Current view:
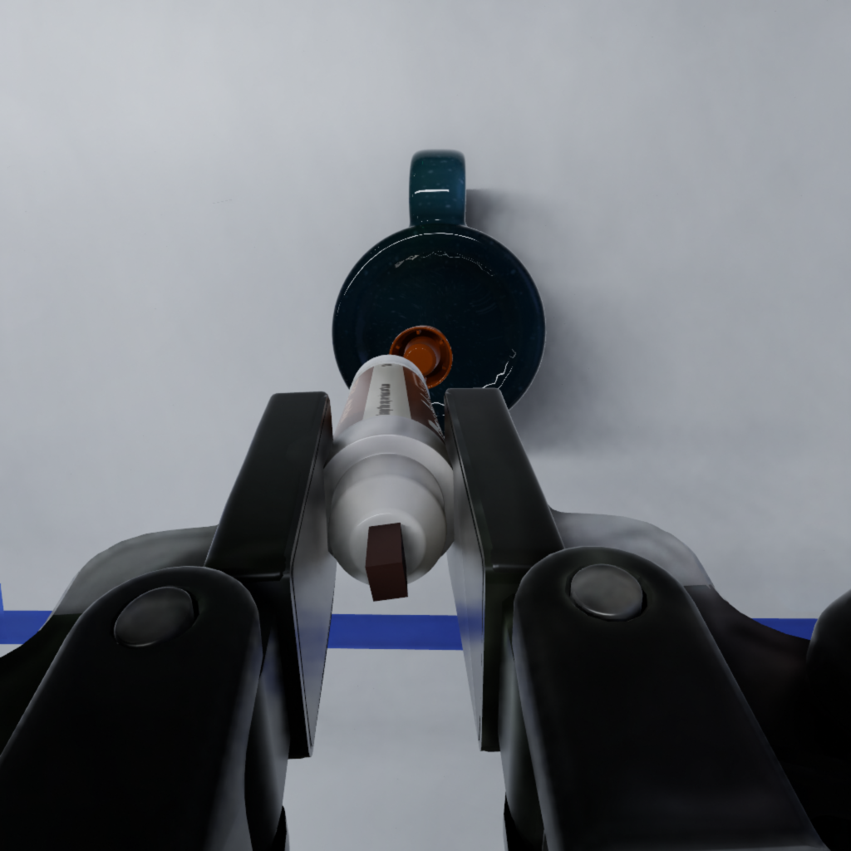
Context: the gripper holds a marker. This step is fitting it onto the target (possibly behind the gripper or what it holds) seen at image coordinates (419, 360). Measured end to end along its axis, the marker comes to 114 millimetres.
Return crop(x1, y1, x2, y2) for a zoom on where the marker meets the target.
crop(340, 330, 460, 450)
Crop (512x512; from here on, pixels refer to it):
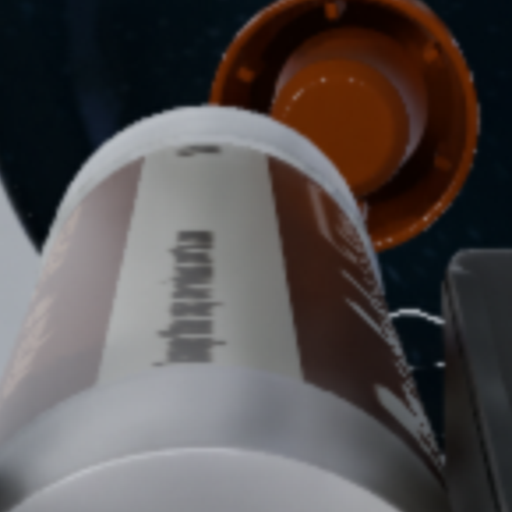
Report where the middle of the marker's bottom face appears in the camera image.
x=209, y=265
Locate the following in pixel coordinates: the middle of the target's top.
x=338, y=131
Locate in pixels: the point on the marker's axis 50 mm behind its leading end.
x=208, y=442
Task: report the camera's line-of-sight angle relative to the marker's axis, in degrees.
8 degrees
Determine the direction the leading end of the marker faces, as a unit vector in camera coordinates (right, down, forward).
[-0.05, -0.19, 0.98]
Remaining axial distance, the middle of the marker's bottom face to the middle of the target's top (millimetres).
Hard to tell from nearly end-on: roughly 15 to 36 mm. A side view would settle it.
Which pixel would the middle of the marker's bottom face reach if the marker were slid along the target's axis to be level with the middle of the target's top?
x=249, y=197
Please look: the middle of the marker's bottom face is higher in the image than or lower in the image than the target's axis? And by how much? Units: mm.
lower, 4.3 mm
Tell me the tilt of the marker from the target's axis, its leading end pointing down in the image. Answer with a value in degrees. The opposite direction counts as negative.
1
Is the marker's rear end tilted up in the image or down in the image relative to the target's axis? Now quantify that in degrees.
up, 1 degree
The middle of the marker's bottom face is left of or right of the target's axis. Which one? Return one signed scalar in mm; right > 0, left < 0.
-5.8
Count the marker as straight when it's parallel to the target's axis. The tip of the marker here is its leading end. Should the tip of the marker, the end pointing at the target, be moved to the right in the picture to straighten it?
Yes
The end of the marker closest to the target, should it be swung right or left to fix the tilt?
It should be swung right.
